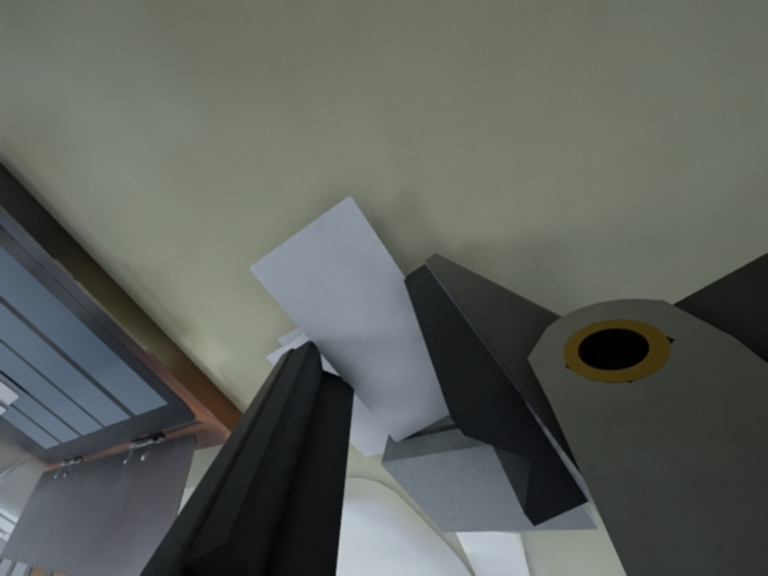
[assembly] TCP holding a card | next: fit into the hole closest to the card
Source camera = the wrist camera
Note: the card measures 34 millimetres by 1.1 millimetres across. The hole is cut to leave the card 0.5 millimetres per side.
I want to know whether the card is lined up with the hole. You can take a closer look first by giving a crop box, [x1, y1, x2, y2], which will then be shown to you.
[260, 200, 570, 510]
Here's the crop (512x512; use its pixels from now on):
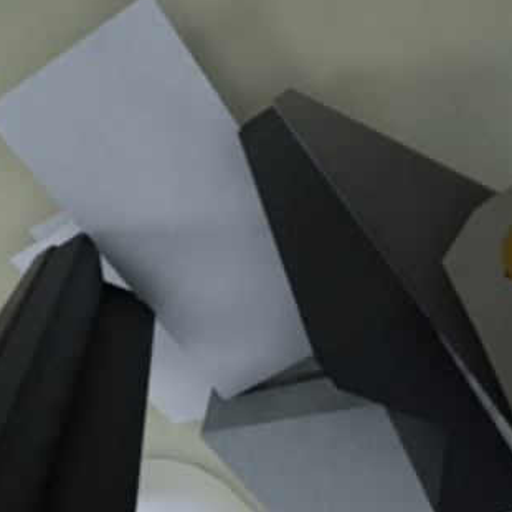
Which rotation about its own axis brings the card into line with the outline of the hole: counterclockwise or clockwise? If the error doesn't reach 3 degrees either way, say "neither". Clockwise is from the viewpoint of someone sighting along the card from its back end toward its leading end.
Clockwise
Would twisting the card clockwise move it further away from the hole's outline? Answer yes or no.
No
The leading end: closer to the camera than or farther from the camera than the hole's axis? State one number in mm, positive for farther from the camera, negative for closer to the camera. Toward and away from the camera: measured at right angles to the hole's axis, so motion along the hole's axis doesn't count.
3
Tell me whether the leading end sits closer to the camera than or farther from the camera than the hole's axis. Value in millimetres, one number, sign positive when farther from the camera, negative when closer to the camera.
3
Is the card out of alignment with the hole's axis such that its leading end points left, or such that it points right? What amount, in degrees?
1 degree left
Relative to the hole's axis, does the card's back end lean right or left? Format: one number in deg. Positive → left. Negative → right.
-1
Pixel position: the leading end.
(295, 361)
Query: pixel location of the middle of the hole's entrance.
(306, 377)
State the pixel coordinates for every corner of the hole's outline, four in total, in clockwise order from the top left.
(236, 387), (391, 354), (392, 364), (234, 396)
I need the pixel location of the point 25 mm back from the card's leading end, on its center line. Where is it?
(228, 273)
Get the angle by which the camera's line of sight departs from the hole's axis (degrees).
47
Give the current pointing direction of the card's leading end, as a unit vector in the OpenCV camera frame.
[0.55, 0.79, 0.27]
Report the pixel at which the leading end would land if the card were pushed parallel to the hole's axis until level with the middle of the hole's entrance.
(301, 369)
